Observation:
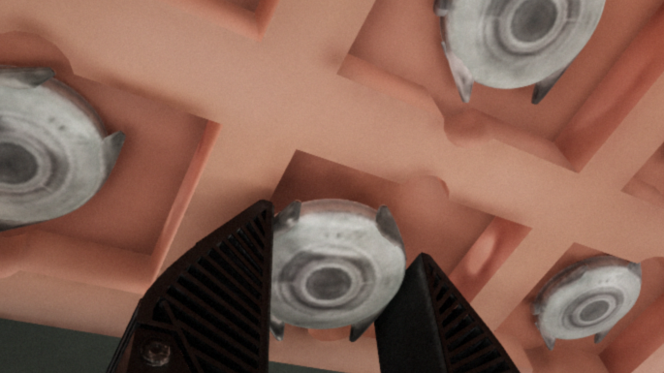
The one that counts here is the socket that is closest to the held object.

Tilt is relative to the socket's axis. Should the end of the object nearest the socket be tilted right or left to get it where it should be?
left
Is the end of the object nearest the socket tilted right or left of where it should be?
right
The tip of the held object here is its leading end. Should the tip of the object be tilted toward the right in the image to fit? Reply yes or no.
no
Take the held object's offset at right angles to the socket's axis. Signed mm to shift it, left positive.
-13.1 mm
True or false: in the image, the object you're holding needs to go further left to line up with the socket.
False
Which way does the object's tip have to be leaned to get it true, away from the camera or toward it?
Toward
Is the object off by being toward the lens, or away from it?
Toward the lens, 17.9 mm.
